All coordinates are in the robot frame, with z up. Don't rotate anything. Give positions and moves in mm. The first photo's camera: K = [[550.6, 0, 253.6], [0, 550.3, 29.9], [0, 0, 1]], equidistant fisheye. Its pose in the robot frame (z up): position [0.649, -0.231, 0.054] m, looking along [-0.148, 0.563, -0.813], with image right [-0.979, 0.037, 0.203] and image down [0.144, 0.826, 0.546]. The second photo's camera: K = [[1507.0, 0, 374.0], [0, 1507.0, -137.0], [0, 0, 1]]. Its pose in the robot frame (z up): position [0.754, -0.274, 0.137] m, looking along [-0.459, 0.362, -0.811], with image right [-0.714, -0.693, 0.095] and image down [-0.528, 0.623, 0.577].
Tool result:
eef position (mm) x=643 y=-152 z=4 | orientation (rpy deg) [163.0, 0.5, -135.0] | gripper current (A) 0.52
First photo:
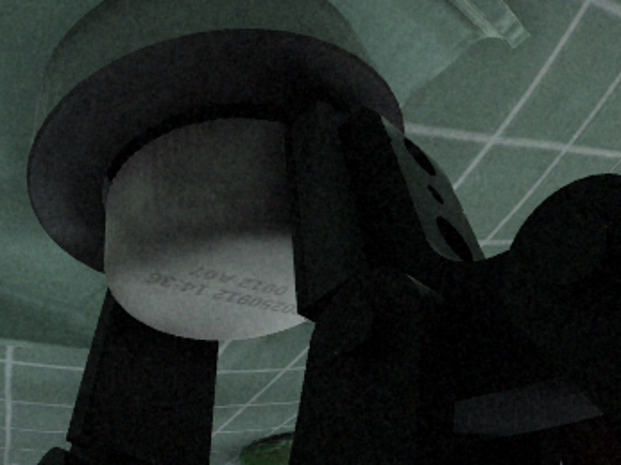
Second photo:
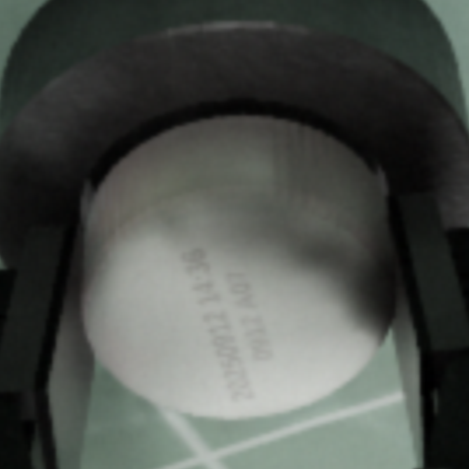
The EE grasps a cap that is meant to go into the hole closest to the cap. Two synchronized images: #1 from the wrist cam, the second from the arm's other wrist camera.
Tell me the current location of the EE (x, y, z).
x=643 y=-152 z=4
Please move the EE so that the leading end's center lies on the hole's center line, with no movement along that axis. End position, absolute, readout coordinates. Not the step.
x=643 y=-152 z=4
